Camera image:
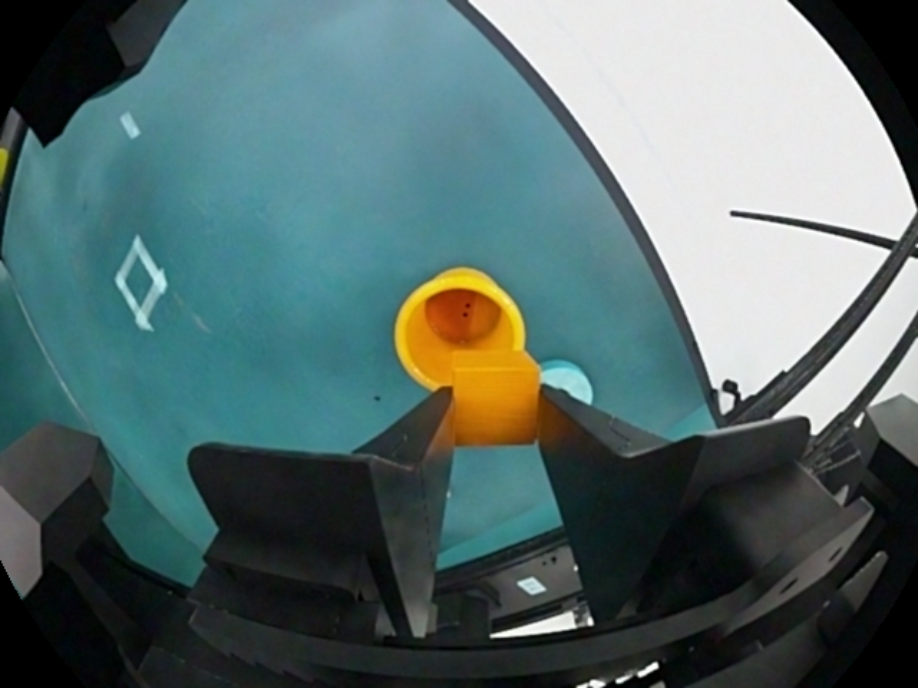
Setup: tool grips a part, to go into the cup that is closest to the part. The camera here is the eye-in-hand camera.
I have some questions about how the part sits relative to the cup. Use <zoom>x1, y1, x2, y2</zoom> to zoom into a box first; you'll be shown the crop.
<zoom>350, 230, 600, 480</zoom>
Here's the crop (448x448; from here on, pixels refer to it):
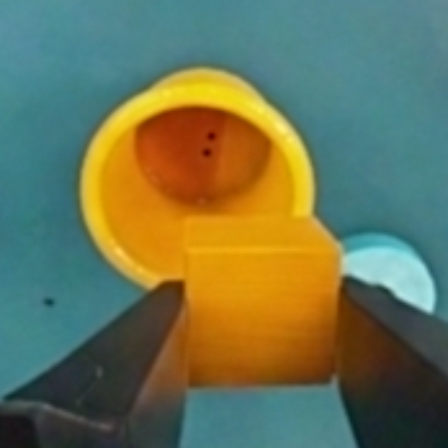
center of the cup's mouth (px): [196, 200]
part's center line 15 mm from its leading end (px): [256, 301]
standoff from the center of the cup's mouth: 37.5 mm
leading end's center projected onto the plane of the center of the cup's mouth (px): [243, 206]
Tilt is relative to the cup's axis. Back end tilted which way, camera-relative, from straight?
Toward the camera.
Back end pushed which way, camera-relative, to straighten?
Away from the camera.
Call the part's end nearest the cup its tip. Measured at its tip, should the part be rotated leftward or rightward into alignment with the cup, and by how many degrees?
Rightward, 3°
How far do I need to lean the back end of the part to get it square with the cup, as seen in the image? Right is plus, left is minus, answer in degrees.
-3°
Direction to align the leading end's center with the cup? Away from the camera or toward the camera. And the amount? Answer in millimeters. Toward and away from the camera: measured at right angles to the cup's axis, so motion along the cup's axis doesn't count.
1.5 mm toward
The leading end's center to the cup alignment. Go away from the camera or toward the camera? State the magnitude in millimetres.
1.5 mm toward
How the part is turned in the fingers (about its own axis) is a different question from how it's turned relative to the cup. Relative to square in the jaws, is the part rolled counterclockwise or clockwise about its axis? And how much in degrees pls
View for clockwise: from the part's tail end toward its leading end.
1° clockwise
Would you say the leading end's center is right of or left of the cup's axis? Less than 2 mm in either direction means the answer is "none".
right
